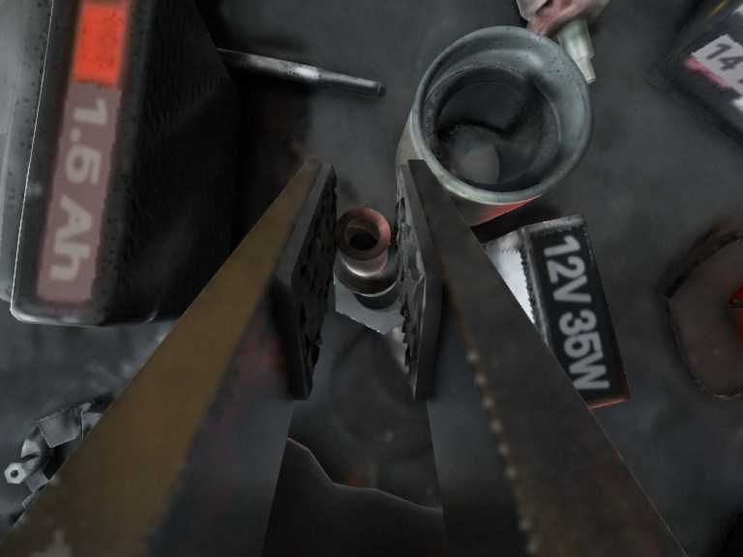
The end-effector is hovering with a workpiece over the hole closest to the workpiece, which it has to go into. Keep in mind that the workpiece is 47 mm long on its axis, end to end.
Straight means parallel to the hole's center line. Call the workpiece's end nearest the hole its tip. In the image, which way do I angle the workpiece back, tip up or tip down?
Tip up

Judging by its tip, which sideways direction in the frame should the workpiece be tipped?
Left

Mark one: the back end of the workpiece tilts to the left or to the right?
left

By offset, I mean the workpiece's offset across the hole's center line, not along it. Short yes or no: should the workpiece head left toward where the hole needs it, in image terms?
No

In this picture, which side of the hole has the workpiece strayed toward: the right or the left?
It has strayed toward the left.

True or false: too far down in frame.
False

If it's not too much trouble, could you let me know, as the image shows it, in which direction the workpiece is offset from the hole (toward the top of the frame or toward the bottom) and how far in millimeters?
Toward the top of the frame, 3.6 mm
